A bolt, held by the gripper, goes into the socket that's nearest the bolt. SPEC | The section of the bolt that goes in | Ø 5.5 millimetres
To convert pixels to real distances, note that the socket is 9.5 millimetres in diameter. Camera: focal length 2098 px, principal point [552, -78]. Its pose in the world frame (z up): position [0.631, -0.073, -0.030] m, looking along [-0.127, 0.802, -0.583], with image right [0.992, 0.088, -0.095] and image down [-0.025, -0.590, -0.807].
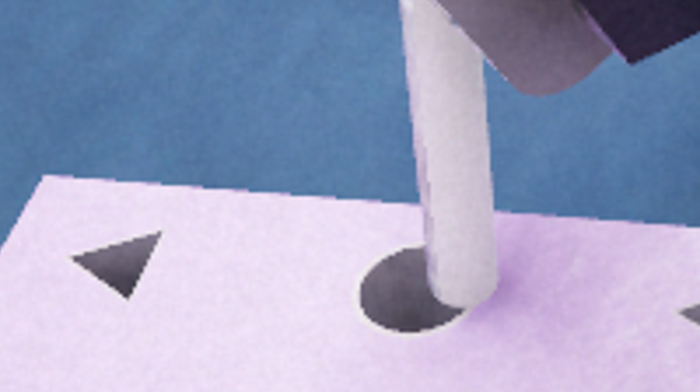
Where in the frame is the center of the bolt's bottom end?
[463, 283]
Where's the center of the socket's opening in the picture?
[417, 288]
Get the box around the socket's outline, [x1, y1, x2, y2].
[358, 245, 476, 333]
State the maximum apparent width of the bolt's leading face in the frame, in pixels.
69
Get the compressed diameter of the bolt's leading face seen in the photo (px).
51
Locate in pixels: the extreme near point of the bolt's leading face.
[468, 309]
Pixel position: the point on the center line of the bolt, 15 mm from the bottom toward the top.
[451, 146]
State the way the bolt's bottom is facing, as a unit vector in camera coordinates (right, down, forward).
[0.04, 0.79, 0.61]
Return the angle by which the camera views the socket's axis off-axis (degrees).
45.1
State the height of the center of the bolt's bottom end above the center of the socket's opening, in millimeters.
0.9
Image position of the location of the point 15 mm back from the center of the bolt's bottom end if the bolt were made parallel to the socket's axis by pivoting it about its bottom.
[440, 144]
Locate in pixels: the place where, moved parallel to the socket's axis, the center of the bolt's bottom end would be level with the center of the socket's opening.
[465, 291]
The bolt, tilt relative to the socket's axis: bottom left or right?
left
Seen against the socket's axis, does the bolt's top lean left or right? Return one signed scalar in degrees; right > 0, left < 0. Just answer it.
+3.2
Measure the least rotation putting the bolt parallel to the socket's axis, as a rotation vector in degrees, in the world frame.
[-1, -4, 0]
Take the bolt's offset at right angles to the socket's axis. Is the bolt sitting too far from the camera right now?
No
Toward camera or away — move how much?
1.3 mm away from the camera.
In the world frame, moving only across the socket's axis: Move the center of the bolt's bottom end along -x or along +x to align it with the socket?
-x
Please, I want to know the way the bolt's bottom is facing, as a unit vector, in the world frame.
[-0.06, 0.02, -1.00]
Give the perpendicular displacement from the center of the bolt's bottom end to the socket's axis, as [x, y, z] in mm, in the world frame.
[-4.0, 0.3, 0.0]
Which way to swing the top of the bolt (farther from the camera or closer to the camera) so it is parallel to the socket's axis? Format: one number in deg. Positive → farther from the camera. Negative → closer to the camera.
+2.0
